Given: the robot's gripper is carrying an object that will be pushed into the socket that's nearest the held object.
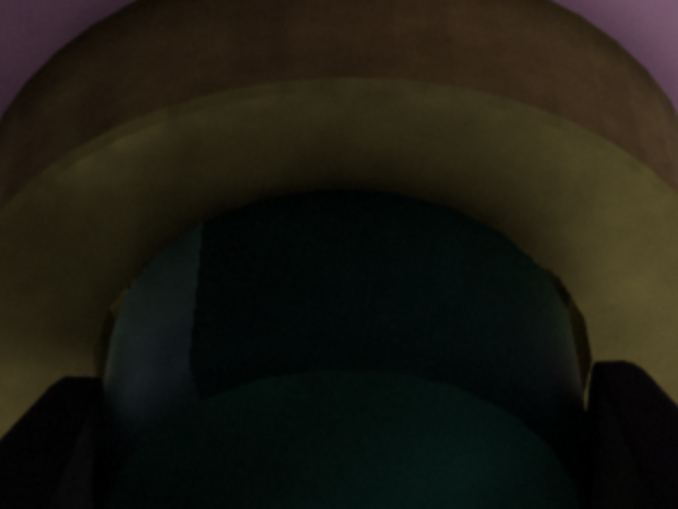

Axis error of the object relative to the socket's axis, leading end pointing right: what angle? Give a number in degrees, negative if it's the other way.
1
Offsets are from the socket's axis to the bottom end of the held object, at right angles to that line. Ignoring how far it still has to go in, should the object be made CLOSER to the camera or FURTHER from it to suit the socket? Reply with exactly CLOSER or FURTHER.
FURTHER
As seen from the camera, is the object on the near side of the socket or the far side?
near
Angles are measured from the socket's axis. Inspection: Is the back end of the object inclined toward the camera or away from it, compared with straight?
The back end is inclined 5° toward the camera.
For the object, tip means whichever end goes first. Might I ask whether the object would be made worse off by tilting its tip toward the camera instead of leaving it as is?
No
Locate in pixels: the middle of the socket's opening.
(343, 376)
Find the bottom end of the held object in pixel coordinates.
(343, 367)
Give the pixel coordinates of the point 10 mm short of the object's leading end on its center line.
(343, 477)
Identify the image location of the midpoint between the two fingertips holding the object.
(342, 441)
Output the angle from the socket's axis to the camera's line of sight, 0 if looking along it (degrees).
52°
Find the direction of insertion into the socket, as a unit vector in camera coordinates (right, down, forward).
[-0.02, -0.59, 0.80]
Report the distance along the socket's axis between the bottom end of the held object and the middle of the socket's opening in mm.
2.5 mm
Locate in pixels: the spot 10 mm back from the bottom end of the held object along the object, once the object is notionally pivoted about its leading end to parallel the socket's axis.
(346, 486)
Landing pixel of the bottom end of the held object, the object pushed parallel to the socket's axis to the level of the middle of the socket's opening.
(342, 340)
